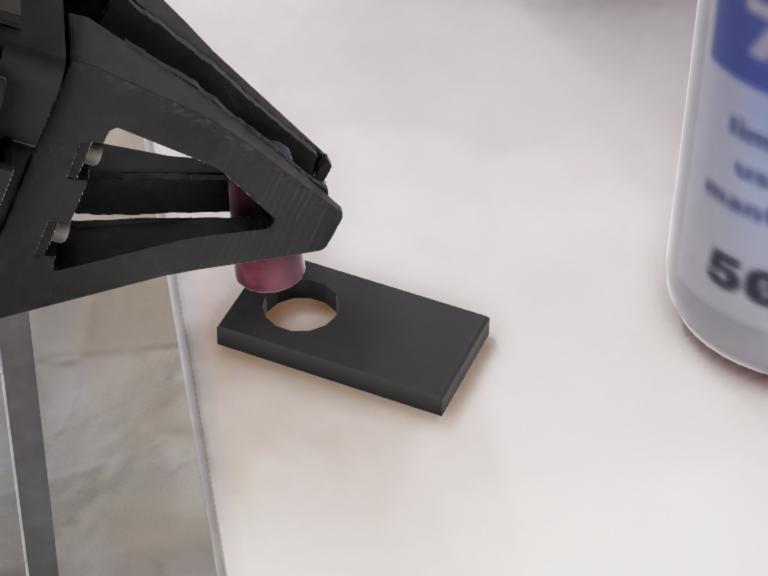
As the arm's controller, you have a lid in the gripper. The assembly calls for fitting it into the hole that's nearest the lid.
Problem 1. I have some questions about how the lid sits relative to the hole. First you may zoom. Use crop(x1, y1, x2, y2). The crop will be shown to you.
crop(150, 140, 400, 390)
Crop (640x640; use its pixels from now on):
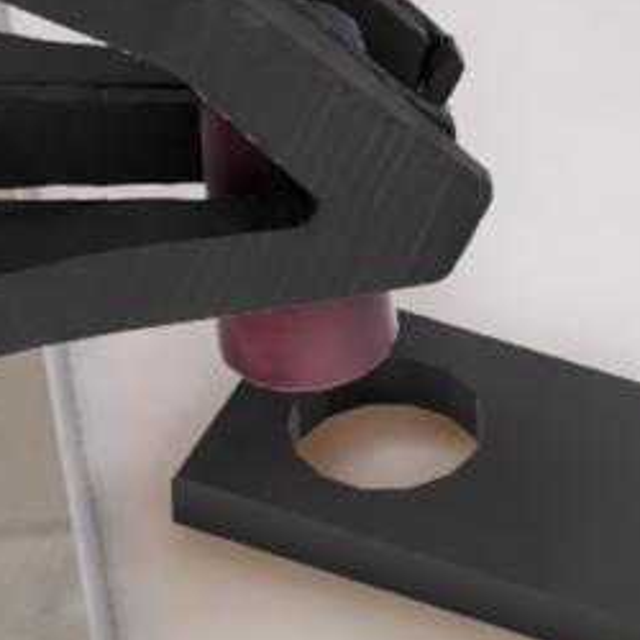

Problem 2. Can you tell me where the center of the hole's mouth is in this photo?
(386, 422)

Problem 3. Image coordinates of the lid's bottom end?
(308, 344)

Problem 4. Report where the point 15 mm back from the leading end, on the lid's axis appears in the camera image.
(295, 209)

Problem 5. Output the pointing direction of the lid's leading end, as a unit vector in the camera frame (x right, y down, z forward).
[0.05, 0.81, 0.59]

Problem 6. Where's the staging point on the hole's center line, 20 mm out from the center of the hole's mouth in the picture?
(384, 262)

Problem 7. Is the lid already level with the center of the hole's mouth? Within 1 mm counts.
no

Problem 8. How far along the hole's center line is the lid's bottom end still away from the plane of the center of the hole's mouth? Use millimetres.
7.4 mm

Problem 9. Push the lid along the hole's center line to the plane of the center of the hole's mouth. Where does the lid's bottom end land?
(309, 403)

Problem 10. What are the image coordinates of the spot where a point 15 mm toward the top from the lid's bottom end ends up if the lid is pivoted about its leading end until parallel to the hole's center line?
(305, 222)

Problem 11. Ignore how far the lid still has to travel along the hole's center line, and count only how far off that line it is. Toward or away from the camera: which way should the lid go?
Toward the camera

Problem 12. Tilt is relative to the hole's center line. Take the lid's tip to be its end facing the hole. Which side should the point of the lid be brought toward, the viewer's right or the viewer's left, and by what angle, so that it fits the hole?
The viewer's left, 4°

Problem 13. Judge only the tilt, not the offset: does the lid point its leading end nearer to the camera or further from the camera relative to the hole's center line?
nearer

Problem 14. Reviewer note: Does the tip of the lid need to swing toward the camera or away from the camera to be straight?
The tip needs to swing 8° away from the camera.
